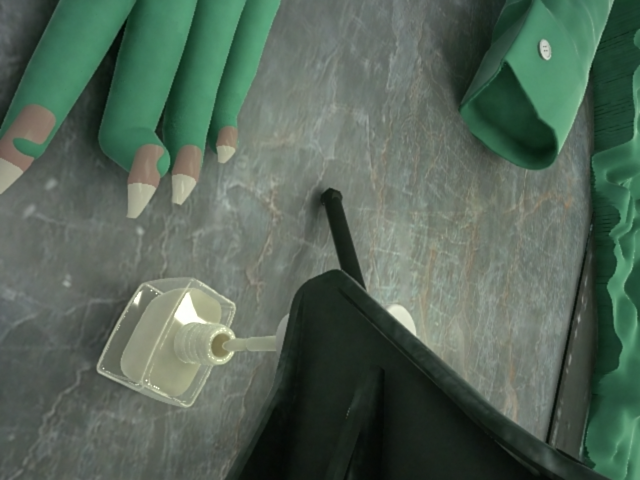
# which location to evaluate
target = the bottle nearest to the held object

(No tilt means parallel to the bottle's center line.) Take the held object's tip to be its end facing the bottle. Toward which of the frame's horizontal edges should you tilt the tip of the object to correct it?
Toward the top edge
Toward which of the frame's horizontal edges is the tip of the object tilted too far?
Toward the bottom edge
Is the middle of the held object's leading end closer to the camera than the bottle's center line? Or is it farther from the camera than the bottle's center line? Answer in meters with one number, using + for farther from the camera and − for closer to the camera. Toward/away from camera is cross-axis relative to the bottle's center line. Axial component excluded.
-0.0005
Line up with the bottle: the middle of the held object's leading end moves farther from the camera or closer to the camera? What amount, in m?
Farther, 0.0005 m
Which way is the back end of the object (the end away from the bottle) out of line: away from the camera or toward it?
Away from the camera
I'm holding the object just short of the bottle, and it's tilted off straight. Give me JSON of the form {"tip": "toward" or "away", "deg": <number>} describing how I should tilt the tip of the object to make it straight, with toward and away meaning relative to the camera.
{"tip": "away", "deg": 3}
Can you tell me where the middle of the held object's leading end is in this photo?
(225, 345)
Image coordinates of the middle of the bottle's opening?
(221, 345)
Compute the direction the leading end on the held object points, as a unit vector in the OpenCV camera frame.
[-0.76, 0.13, 0.64]
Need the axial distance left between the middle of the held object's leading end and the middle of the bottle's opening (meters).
0.0023 m
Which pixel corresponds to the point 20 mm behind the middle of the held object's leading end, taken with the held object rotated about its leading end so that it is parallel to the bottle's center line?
(273, 349)
